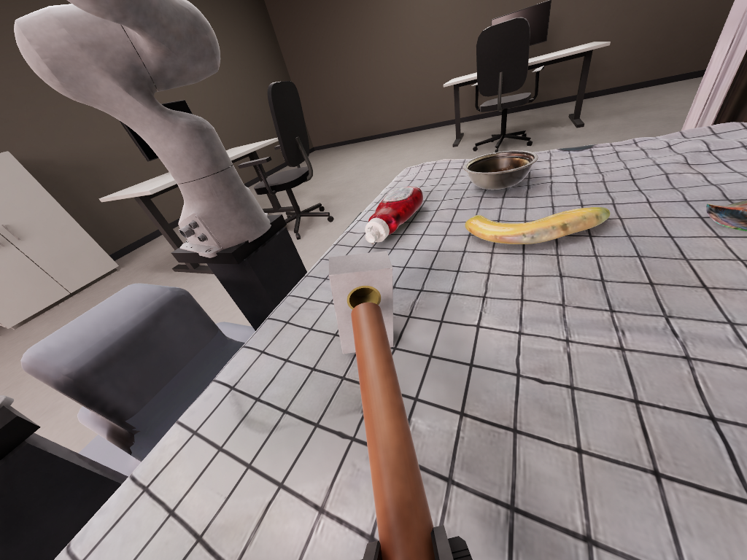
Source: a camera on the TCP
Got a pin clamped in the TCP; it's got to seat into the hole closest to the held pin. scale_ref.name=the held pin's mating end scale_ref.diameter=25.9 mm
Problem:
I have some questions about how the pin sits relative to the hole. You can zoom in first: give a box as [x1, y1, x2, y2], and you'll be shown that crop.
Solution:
[310, 250, 460, 400]
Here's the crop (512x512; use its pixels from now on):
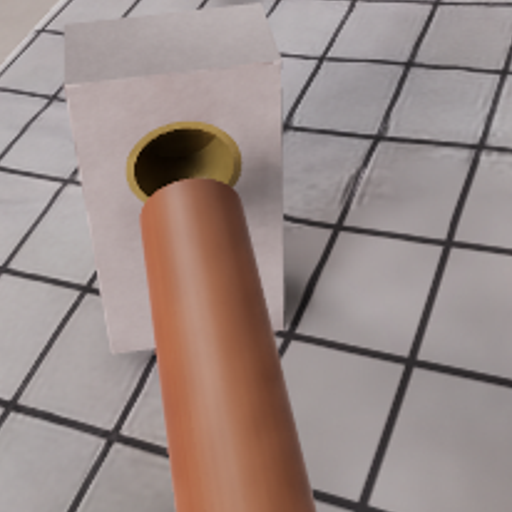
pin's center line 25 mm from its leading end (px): x=205, y=292
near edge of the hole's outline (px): x=177, y=128
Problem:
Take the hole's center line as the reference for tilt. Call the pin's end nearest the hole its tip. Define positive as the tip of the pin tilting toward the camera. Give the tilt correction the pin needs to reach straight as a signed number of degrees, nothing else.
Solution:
-7
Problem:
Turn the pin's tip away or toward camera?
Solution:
away
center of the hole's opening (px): x=184, y=168
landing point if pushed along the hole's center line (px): x=183, y=167
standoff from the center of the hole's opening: 17 mm
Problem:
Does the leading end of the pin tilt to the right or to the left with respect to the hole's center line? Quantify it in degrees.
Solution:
1 deg left
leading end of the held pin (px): x=190, y=211
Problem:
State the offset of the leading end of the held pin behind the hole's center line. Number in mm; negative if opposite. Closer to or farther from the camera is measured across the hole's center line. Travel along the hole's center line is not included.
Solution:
0
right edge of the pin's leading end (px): x=241, y=202
